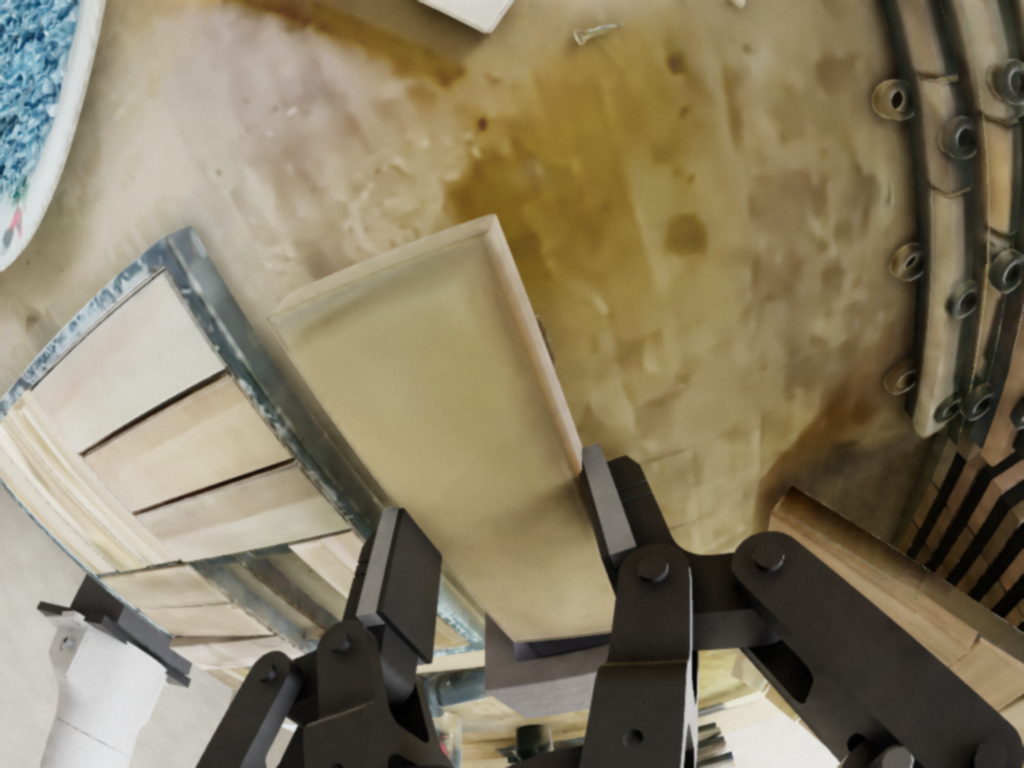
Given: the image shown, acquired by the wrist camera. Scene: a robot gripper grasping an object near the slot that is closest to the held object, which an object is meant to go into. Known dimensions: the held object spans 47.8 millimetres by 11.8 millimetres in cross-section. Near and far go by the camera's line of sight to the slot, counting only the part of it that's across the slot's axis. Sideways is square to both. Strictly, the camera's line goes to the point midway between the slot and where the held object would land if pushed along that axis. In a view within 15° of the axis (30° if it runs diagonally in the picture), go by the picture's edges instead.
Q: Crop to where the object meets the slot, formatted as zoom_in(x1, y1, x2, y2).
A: zoom_in(240, 228, 780, 768)
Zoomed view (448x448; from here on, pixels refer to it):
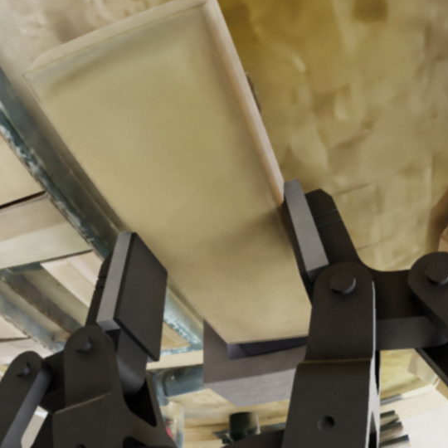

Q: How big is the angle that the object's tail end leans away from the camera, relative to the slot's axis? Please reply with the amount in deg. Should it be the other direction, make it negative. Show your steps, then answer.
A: If it were straight, the object would be seen about 28° from end-on
It's seen about 27° from end-on
Its tail end leans 28 - 27 = 1° closer to the camera, so its leading end points farther from the camera
=> -1

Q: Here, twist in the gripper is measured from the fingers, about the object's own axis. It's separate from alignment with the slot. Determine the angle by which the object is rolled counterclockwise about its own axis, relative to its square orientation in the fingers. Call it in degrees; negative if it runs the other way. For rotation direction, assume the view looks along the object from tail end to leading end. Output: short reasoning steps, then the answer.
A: Across its leading end, its midline runs from (227, 333) to (328, 321)
Square in the fingers, that would run from (227, 340) to (327, 313)
So it's rolled about 9° clockwise
=> -9

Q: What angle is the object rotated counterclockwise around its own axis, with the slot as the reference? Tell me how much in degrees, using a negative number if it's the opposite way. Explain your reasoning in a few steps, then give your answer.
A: Across its leading end, its midline runs from (227, 333) to (328, 321)
Matched to the slot, that would run from (227, 338) to (328, 316)
So it's rolled about 6° clockwise
=> -6

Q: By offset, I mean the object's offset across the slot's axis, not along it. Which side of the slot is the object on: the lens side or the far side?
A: the far side

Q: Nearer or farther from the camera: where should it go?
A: nearer

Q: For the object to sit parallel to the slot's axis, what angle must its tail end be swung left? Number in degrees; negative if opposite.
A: +1
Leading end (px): (276, 328)
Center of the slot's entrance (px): (280, 335)
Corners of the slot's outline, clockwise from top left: (226, 331), (332, 307), (339, 336), (227, 360)
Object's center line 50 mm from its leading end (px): (243, 274)
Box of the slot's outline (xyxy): [226, 307, 339, 360]
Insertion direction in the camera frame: [0.35, 0.77, 0.54]
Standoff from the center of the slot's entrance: 3.1 mm
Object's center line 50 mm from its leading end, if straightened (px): (241, 274)
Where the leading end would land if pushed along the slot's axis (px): (278, 331)
